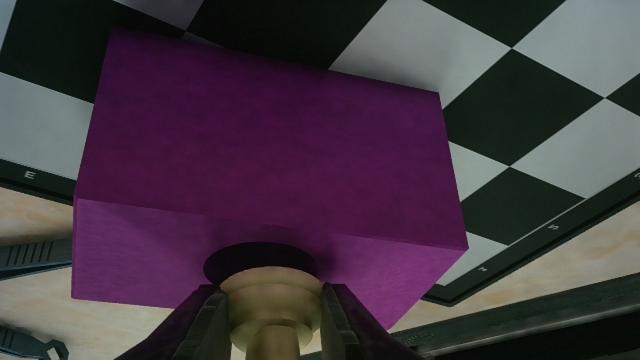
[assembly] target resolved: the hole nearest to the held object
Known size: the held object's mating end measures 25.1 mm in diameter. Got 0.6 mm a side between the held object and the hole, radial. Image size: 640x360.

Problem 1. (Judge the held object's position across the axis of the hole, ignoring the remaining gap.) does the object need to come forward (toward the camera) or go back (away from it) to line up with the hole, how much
forward, 1.6 mm
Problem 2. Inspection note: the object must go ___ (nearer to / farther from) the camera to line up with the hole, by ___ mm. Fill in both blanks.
Nearer to, 1.6 mm
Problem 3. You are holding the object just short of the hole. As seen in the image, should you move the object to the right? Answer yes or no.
No
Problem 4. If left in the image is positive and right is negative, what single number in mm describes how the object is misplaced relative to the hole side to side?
-2.4 mm
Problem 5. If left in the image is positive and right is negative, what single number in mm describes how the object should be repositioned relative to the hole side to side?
+2.4 mm
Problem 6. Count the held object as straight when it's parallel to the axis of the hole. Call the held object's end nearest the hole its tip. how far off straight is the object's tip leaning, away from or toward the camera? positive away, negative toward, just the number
+2.8°
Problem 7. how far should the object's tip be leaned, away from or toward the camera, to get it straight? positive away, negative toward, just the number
-2.8°
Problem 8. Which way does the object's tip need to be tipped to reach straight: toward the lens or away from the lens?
Toward the lens, by 2.8°.
